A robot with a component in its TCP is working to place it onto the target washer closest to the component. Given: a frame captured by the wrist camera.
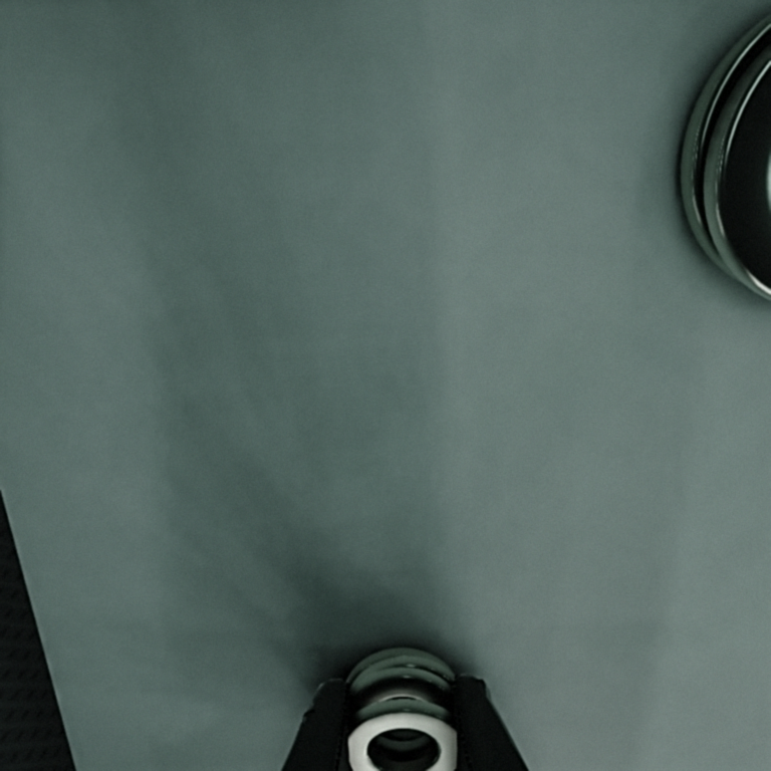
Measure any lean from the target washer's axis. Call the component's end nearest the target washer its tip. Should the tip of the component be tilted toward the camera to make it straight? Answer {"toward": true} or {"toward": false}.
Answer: {"toward": false}
